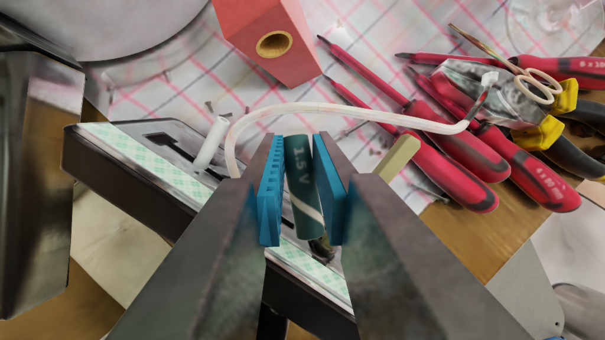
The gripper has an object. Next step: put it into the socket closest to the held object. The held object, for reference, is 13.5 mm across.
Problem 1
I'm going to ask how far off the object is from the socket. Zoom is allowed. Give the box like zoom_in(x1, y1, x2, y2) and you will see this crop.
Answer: zoom_in(130, 0, 430, 300)
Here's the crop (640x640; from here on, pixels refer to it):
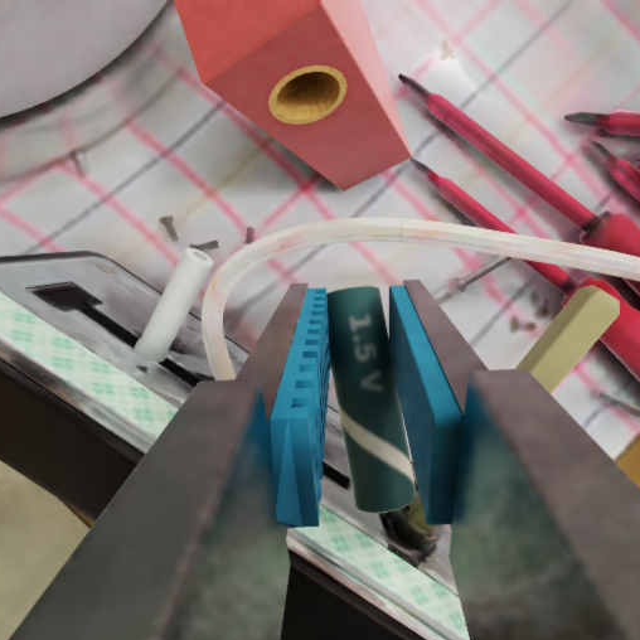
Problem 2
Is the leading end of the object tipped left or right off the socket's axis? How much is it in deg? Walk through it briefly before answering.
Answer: Leading end at (349, 292)
30 mm back along its center line: (373, 427)
If it were straight, that would be at (391, 422)
The difference has a component of 19.0 px left
At about 4.56 px/mm, that's 19.0 / 4.56 = 4.2 mm
Its tail end leans asin(4.2 / 30) = 8° that way, so its leading end points right
Final answer: Right, 8°
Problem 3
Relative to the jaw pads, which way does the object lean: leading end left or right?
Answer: Left
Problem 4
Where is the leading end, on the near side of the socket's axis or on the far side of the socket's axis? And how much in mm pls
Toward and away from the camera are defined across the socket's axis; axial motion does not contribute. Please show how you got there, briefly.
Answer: Leading end at (349, 292), socket at (308, 97)
Gap along the axis ≈ 44.5 mm
Pushed straight in, it lands at (285, 99)
Its miss has a component of 6.1 px to the near side
Scale that way ≈ 3.04 px/mm
Offset = 6.1 / 3.04 = 2.0 mm
Final answer: Near side, 2.0 mm
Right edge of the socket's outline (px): (339, 86)
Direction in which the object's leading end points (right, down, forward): [-0.18, -0.98, 0.01]
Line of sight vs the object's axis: 79°
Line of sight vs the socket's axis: 57°
